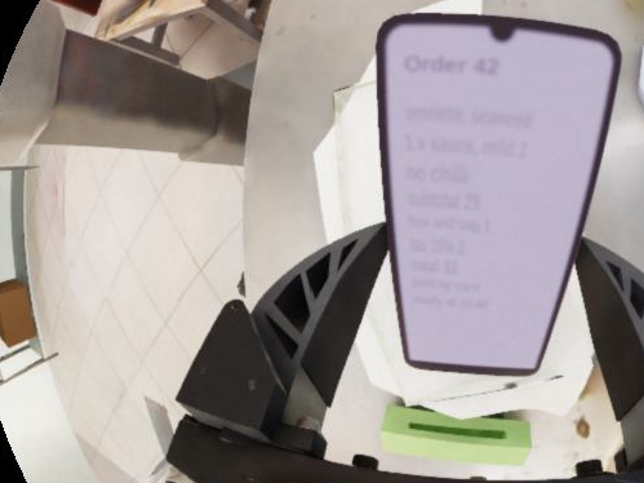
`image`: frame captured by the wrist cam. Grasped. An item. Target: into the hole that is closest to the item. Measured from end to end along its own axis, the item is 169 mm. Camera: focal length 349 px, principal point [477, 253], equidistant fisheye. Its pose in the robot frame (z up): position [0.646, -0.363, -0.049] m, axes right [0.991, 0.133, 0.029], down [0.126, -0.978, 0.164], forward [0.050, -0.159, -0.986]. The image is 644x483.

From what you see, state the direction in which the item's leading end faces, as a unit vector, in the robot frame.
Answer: [0.07, -0.88, -0.47]
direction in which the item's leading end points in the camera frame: [-0.06, 0.79, 0.61]

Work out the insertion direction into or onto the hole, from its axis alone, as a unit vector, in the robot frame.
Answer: [0.00, -0.94, -0.34]
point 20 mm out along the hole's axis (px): [460, 416]
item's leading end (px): [470, 370]

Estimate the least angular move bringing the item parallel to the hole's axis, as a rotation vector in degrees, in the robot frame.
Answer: [-9, 1, -4]
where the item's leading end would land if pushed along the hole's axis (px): [456, 445]
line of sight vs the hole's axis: 32°

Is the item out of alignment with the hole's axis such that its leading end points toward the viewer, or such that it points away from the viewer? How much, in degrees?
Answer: away, 9°

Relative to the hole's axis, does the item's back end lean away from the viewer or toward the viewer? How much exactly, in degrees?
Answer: toward, 9°
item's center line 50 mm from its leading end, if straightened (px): [484, 300]
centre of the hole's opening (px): [457, 430]

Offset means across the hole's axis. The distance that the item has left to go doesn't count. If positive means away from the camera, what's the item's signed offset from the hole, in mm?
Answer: -13 mm

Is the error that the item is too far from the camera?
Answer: No
